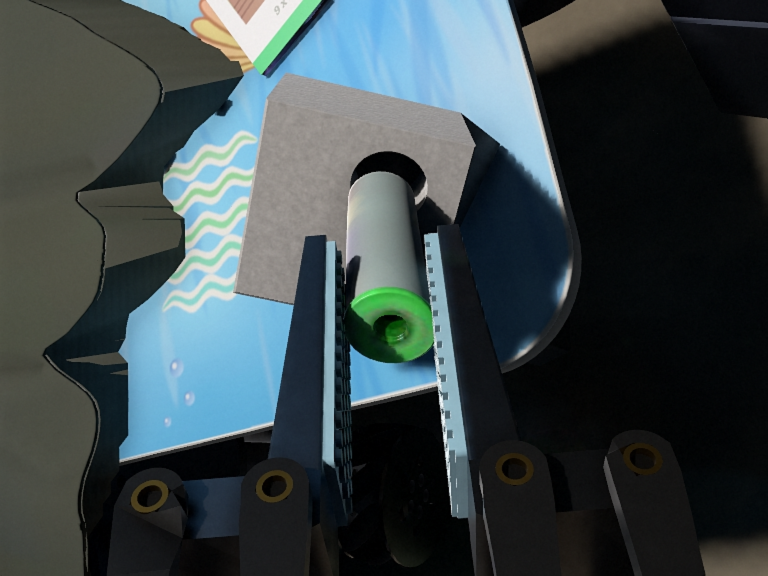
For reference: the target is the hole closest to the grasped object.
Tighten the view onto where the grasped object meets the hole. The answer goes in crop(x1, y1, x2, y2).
crop(270, 80, 520, 330)
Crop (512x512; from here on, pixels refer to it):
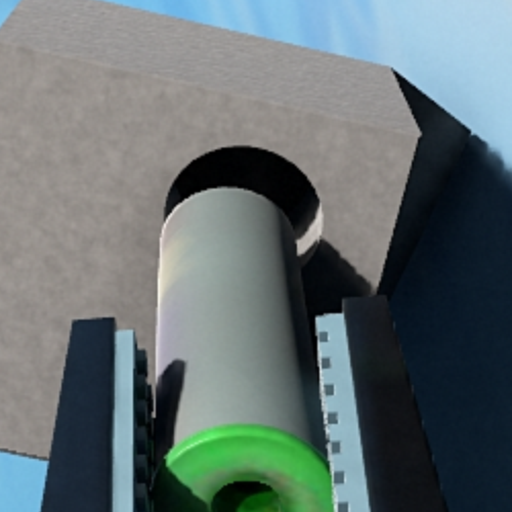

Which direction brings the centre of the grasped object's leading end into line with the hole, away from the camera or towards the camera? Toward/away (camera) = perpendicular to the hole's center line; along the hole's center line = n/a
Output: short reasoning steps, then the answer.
Leading end at (228, 241), hole at (243, 219)
Gap along the axis ≈ 3.7 mm
Pushed straight in, it lands at (228, 233)
Its miss has a component of 14.6 px away from the camera
Scale that way ≈ 6.81 px/mm
Offset = 14.6 / 6.81 = 2.1 mm
Answer: towards

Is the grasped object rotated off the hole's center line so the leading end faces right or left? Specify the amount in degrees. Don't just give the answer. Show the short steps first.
Leading end at (228, 241)
50 mm back along its center line: (235, 422)
If it were straight, that would be at (227, 365)
The difference has a component of 8.0 px right
At about 8.75 px/mm, that's 8.0 / 8.75 = 0.9 mm
Its tail end leans asin(0.9 / 50) = 1° that way, so its leading end points left
Answer: left, 1 degree

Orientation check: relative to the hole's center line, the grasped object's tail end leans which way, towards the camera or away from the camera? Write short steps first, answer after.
If it were straight, the grasped object would be seen about 16° from end-on
It's seen about 25° from end-on
Its tail end leans 25 - 16 = 9° away from the camera, so its leading end points towards the camera
Answer: away
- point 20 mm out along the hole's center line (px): (244, 260)
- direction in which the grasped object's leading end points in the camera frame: [-0.02, -0.51, 0.86]
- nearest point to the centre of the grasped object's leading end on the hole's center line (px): (243, 226)
